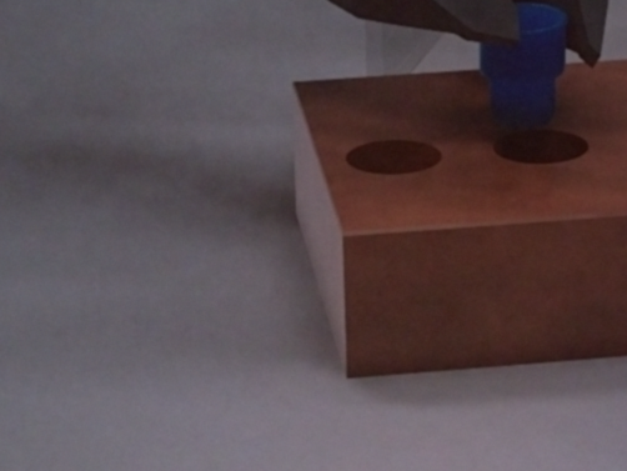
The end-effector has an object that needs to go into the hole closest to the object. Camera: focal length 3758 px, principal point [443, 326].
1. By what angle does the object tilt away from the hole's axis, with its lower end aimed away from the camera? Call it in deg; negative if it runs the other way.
1
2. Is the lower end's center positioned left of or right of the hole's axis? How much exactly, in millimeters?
left, 3.2 mm
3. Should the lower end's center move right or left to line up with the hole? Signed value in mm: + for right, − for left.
3.2
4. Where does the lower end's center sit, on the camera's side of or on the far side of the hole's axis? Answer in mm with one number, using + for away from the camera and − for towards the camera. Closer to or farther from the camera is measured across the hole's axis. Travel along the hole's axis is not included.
7.7
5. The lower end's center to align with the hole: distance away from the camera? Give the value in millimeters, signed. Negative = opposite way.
-7.7
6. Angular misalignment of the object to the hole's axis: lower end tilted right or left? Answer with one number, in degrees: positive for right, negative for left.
0
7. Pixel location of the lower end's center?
[522, 120]
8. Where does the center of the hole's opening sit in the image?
[540, 146]
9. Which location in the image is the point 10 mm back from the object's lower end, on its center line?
[522, 68]
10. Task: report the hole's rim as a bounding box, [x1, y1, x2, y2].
[492, 129, 588, 164]
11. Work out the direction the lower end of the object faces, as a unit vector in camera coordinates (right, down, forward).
[0.02, 0.91, 0.41]
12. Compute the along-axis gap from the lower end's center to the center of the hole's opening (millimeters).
2.3 mm
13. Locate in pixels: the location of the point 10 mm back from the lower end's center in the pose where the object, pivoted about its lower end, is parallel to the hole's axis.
[522, 67]
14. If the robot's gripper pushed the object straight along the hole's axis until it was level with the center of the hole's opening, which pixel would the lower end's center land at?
[522, 131]
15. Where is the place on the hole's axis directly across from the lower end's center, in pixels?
[540, 134]
